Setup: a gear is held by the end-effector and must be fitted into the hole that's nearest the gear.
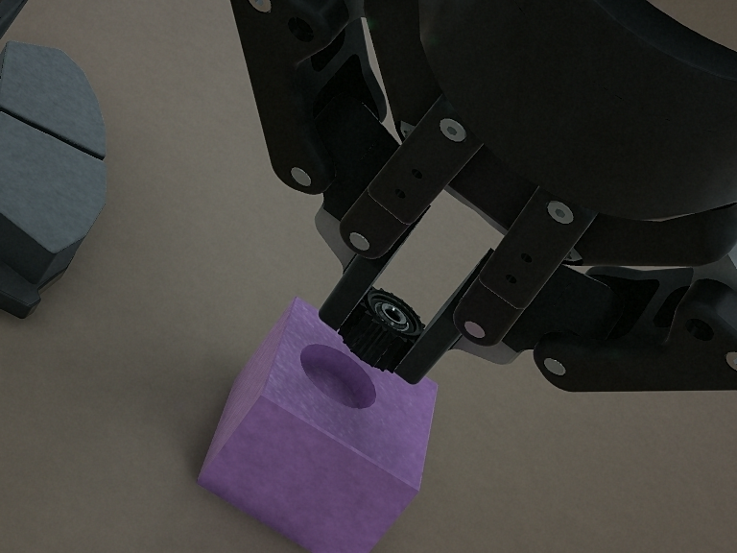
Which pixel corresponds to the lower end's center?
(369, 346)
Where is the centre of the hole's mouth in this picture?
(338, 375)
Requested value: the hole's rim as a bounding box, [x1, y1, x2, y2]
[300, 344, 376, 408]
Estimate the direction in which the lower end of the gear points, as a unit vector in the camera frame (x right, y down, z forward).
[-0.54, 0.72, 0.43]
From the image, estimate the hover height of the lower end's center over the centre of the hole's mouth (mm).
11.7 mm
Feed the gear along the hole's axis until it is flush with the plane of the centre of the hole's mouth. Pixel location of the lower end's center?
(343, 379)
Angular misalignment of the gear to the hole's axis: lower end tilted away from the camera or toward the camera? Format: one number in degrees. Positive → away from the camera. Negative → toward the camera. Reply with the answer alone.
-1.5
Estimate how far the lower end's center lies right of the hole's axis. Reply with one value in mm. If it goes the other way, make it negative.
1.6
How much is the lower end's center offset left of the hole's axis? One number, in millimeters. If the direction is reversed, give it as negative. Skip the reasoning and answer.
-1.6
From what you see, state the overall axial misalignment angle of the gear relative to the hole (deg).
1.5 degrees
